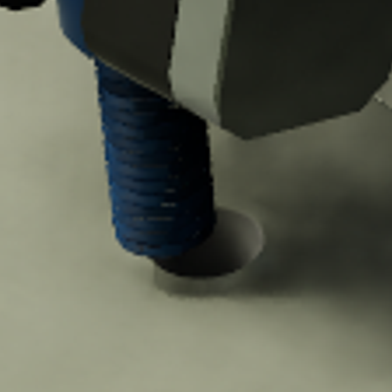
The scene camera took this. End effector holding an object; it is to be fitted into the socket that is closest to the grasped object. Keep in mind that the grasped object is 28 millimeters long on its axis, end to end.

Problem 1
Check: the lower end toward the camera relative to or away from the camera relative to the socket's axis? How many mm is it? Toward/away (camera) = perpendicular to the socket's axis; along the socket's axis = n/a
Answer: toward, 3.0 mm
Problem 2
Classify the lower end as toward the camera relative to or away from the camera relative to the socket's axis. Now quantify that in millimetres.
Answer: toward, 3.0 mm
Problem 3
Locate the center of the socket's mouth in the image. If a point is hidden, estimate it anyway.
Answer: [205, 240]
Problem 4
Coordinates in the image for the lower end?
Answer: [164, 226]
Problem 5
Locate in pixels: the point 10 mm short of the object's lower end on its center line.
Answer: [154, 124]
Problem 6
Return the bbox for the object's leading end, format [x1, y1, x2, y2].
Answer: [113, 194, 216, 258]
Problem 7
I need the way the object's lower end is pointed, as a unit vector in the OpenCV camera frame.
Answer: [0.14, 0.77, 0.62]
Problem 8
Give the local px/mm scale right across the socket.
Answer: 12.6
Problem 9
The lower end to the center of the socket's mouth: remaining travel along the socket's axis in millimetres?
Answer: 4.3 mm
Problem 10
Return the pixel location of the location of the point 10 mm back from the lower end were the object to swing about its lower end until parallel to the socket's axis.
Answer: [153, 123]
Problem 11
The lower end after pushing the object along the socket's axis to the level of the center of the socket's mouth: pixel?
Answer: [169, 268]
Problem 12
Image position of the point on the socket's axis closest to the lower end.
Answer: [201, 198]
